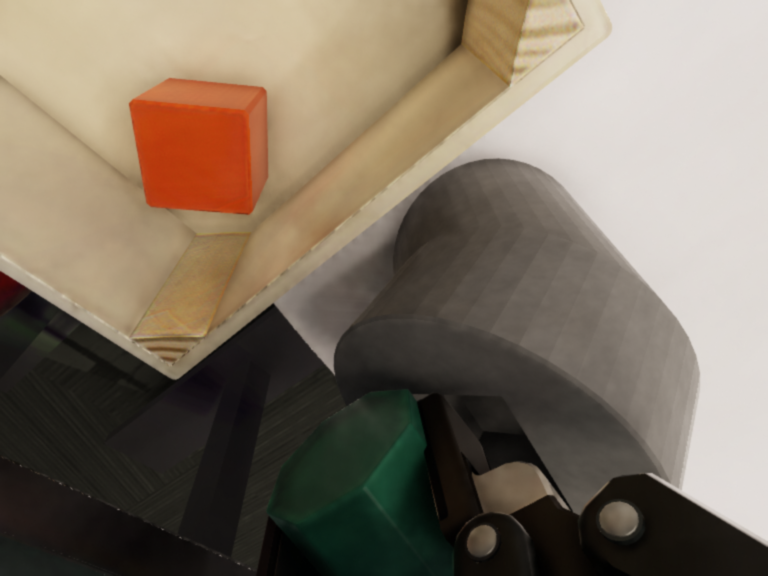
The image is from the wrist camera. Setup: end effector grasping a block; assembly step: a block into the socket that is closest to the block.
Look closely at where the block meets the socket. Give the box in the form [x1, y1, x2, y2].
[270, 116, 730, 576]
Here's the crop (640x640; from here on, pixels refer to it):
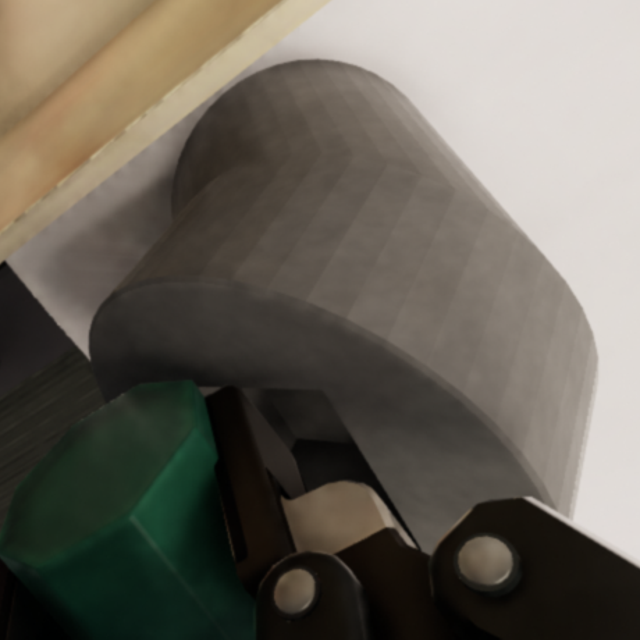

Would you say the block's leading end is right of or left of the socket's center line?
Left

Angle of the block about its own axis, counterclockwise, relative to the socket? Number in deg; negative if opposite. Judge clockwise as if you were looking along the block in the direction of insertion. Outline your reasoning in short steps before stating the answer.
Across its leading end, its midline runs from (164, 379) to (283, 541)
Matched to the socket, that would run from (172, 380) to (274, 538)
So it's rolled about 7° counterclockwise
Answer: 7

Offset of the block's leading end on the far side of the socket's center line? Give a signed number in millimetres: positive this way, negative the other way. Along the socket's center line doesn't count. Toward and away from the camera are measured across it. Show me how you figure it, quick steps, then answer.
Leading end at (225, 463), socket at (283, 463)
Gap along the axis ≈ 9.0 mm
Pushed straight in, it lands at (248, 424)
Its miss has a component of 14.5 px towards the camera
Scale that way ≈ 2.49 px/mm
Offset = 14.5 / 2.49 = 5.8 mm
Answer: -5.8

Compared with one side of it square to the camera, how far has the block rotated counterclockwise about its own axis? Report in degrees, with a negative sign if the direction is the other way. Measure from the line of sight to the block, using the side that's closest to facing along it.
-34

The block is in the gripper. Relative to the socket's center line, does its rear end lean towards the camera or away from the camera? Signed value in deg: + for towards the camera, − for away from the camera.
0

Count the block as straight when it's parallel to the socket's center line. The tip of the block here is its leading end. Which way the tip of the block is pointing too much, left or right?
It points too much to the right.

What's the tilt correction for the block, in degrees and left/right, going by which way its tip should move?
5° left

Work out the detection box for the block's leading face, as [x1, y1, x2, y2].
[135, 378, 321, 549]

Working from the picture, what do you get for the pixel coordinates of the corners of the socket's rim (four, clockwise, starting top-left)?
(158, 384), (322, 390), (424, 553), (256, 516)

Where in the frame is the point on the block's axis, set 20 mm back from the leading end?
(160, 556)

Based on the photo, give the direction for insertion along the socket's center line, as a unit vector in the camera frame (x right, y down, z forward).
[0.53, -0.61, 0.59]

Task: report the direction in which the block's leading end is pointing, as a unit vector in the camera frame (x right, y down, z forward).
[0.59, -0.56, 0.57]

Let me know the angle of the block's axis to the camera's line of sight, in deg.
65

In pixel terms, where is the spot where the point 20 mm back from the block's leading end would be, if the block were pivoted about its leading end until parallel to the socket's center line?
(168, 563)
